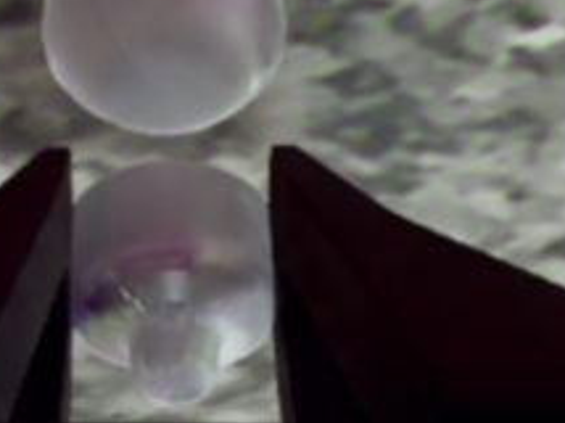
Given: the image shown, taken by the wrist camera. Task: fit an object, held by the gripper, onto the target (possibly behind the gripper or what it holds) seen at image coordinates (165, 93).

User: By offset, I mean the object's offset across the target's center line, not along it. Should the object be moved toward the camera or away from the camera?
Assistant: toward the camera
